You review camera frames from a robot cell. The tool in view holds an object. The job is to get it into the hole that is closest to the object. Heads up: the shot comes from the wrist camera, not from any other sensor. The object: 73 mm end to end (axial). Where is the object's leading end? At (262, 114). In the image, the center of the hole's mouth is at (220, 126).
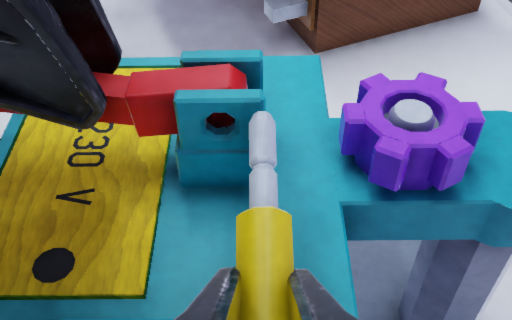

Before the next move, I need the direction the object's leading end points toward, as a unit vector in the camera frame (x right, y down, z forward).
[-0.01, -0.88, 0.48]

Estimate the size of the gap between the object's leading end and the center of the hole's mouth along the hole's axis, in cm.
0.36 cm

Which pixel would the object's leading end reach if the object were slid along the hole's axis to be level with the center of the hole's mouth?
(262, 107)

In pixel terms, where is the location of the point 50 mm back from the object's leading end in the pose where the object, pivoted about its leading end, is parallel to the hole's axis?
(260, 250)

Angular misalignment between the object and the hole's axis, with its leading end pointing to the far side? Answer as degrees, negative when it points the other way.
-15.6

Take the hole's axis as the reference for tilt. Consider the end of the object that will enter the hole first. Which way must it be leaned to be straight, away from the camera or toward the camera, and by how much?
Away from the camera, 15.6°

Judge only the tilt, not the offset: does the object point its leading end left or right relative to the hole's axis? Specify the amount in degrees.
Left, 2.2°

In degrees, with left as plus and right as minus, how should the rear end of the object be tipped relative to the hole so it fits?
+2.2°

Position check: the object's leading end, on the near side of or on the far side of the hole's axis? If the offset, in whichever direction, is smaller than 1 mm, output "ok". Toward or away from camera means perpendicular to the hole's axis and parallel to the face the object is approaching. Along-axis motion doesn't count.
Near side

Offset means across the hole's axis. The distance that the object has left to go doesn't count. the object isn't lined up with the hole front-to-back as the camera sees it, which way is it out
forward, toward the camera

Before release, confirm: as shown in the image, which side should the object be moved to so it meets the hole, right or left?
Left
